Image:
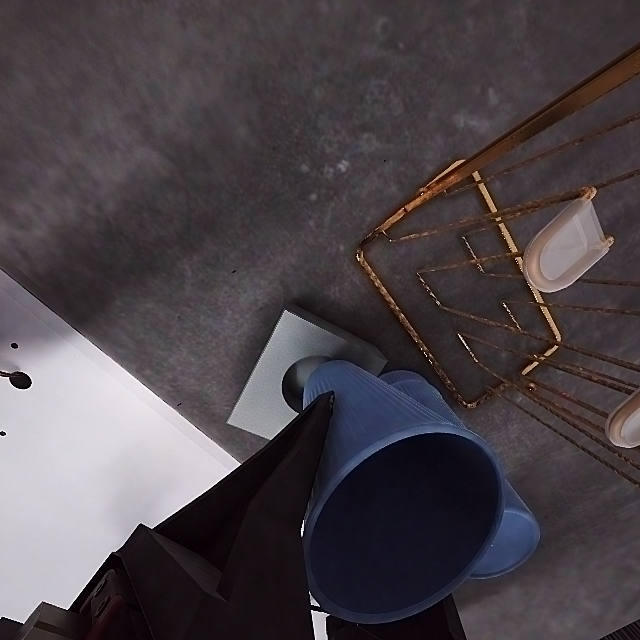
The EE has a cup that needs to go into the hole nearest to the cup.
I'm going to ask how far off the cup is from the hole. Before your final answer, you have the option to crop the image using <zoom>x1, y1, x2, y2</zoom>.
<zoom>180, 300, 500, 620</zoom>
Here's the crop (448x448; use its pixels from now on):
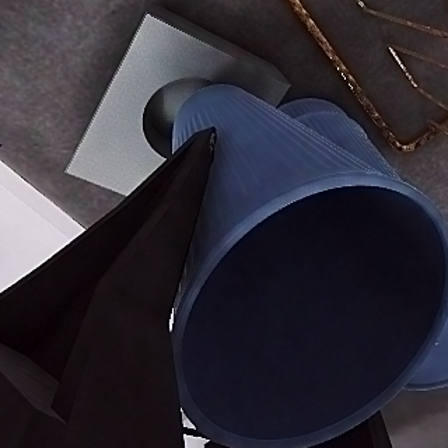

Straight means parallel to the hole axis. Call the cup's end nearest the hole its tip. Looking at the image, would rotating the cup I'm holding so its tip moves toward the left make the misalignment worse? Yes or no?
Yes

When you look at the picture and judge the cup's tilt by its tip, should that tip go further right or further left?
The tip should go further right.

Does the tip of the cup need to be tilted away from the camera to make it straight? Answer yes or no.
no

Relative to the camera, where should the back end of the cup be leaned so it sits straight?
Away from the camera

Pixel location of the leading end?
(217, 126)

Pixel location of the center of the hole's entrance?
(191, 122)

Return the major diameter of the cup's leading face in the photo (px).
91

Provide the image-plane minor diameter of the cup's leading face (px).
80

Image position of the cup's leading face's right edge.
(259, 116)

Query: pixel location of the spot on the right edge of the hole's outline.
(238, 114)

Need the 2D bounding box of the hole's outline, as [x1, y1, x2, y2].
[142, 77, 239, 164]

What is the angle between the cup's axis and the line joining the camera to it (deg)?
32

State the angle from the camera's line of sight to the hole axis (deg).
32

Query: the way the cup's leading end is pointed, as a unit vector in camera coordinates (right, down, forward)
[-0.20, -0.15, 0.97]

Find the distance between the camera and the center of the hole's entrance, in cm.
19.6 cm

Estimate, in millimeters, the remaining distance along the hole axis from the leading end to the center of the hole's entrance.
7.9 mm

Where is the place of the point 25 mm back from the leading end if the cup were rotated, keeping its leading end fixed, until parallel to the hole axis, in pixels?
(223, 152)

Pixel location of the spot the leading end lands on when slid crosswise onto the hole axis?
(191, 129)
